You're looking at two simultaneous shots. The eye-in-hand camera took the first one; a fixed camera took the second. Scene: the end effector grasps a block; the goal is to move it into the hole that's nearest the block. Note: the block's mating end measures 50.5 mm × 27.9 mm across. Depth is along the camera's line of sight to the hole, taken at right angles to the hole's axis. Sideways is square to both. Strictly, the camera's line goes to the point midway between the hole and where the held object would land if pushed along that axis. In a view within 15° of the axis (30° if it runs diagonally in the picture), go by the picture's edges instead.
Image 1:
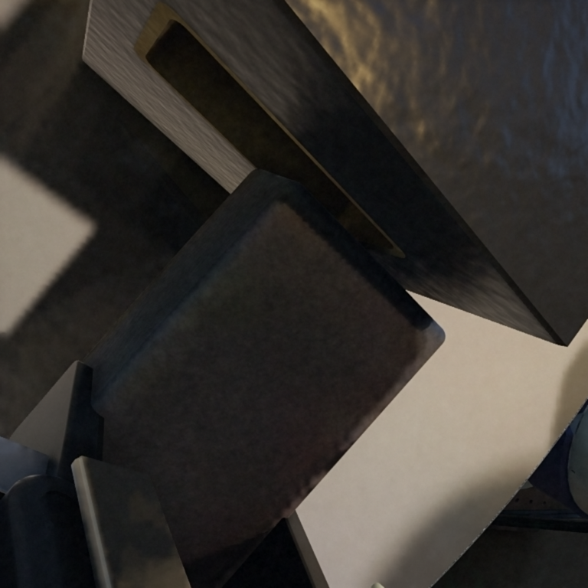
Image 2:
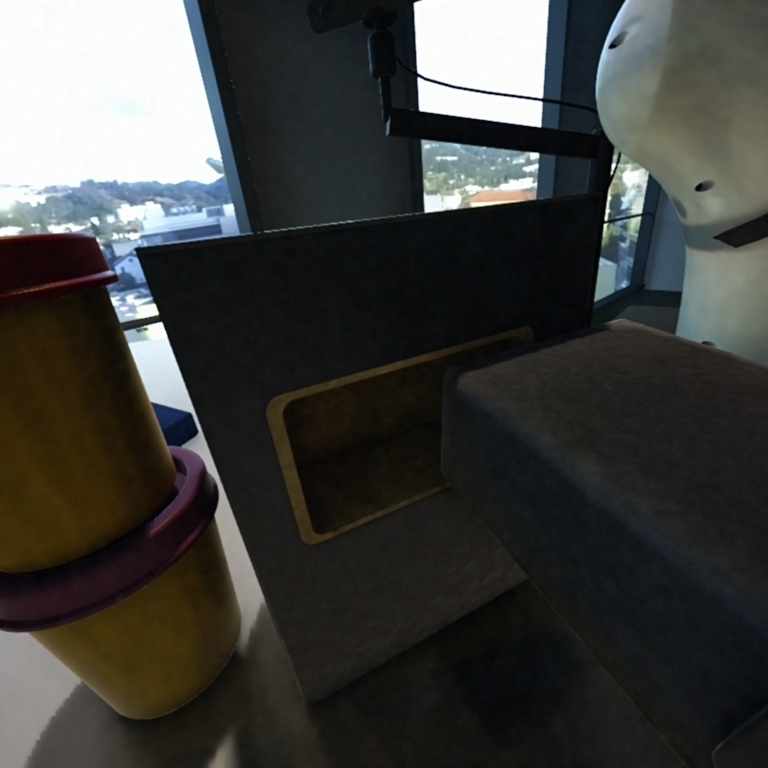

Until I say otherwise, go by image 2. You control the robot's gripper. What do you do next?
Tilt the block's rear end 5.5° up in the image and 4.1° closer to the camera, pivoting on its leading end. Move the block 0.0199 m down in the image and 0.0187 m closer to the camera. Then slide it straight in.
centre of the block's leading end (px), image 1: (354, 249)
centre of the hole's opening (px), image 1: (268, 152)
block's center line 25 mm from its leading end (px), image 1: (277, 335)
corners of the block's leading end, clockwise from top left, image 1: (257, 162), (299, 176), (453, 336), (389, 295)
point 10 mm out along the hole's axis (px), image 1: (236, 192)
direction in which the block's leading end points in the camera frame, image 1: [0.66, -0.75, -0.02]
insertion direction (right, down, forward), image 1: [0.61, -0.79, 0.08]
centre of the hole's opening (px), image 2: (423, 432)
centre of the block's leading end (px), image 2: (529, 392)
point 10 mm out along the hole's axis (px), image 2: (450, 455)
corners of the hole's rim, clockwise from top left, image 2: (279, 402), (525, 332), (519, 451), (314, 539)
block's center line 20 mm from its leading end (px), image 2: (607, 441)
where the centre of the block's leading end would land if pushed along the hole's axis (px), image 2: (522, 389)
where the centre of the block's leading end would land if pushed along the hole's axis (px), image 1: (360, 241)

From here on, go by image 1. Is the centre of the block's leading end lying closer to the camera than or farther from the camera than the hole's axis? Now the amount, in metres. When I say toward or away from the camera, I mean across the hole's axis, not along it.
0.0086 m farther

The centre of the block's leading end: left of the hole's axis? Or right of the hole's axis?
right

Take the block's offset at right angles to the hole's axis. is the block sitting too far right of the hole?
yes

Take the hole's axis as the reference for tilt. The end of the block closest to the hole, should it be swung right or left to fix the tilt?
It should be swung left.
